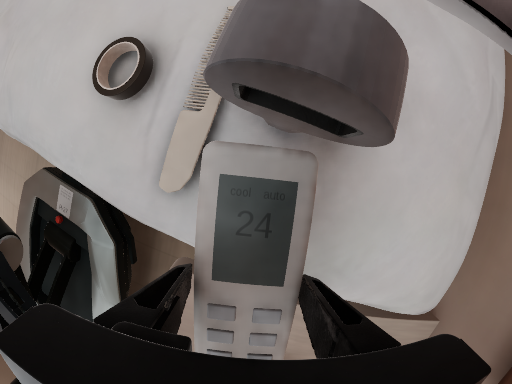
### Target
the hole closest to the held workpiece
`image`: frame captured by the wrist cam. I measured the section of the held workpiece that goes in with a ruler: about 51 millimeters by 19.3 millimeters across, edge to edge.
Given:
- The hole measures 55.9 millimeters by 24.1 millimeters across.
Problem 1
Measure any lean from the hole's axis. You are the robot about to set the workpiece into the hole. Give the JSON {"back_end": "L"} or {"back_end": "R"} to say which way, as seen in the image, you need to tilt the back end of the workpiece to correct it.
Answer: {"back_end": "L"}
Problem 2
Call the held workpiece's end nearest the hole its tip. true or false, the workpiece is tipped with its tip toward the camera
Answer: false
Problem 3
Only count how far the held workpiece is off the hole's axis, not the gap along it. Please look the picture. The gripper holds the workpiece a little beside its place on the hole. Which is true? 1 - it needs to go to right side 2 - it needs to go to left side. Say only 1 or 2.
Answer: 1
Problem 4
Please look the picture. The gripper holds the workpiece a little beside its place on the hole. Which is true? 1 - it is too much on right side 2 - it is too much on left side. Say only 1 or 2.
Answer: 2
